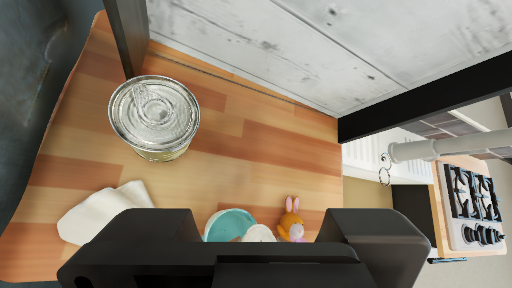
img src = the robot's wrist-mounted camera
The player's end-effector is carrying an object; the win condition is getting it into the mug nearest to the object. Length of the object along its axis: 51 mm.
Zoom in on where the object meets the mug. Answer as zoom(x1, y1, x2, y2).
zoom(180, 138, 330, 288)
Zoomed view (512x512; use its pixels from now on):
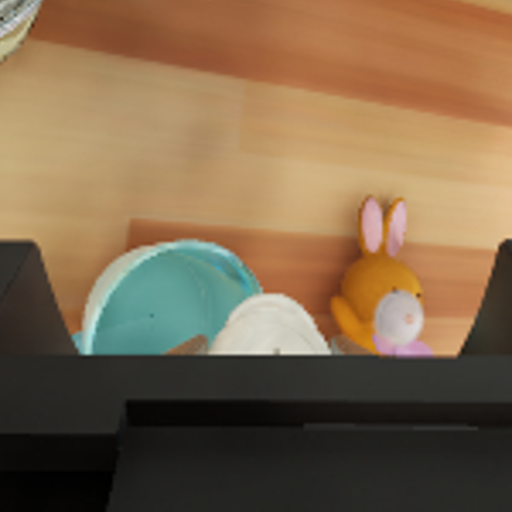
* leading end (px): (269, 347)
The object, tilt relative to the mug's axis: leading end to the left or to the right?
right
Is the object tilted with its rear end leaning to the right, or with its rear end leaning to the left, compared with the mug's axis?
left
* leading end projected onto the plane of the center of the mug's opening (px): (249, 334)
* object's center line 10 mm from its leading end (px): (269, 352)
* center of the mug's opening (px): (183, 342)
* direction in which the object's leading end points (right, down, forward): [0.02, 0.34, 0.94]
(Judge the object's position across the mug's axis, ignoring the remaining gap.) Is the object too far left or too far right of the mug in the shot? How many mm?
Right, 22 mm
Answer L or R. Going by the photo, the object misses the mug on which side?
R
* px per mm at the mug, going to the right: 3.2
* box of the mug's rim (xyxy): [91, 246, 266, 445]
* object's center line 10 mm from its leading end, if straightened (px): (284, 356)
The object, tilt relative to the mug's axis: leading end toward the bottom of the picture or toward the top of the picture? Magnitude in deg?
7° down
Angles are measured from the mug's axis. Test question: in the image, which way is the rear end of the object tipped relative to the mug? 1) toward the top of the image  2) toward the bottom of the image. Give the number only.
1
